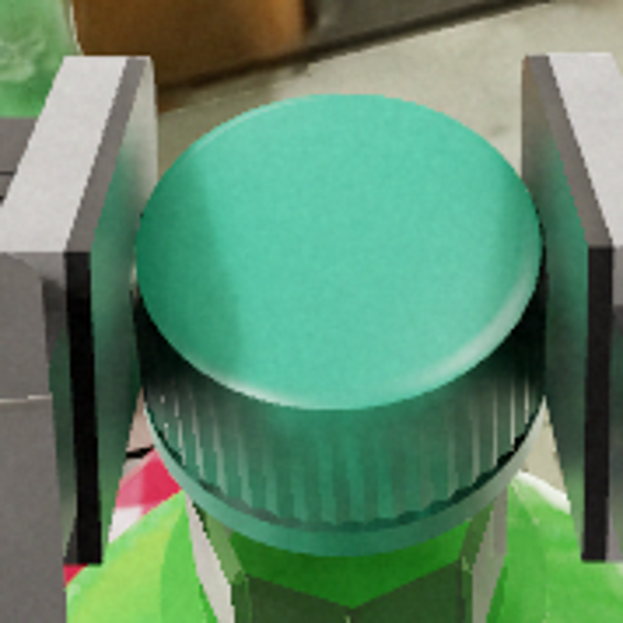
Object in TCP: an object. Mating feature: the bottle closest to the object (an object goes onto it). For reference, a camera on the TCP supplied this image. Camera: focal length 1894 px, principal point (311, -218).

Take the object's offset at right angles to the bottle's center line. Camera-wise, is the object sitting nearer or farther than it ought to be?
farther
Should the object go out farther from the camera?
No
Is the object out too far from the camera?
Yes
